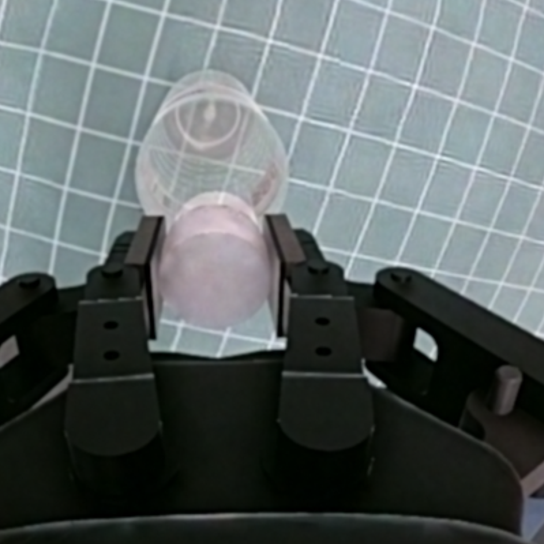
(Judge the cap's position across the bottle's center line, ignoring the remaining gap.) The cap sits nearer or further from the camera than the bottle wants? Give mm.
Further, 4.9 mm.

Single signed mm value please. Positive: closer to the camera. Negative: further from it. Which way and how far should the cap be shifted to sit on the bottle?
4.9

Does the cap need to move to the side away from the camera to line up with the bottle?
No

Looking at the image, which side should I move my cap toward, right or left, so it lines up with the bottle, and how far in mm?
Right, 0.8 mm
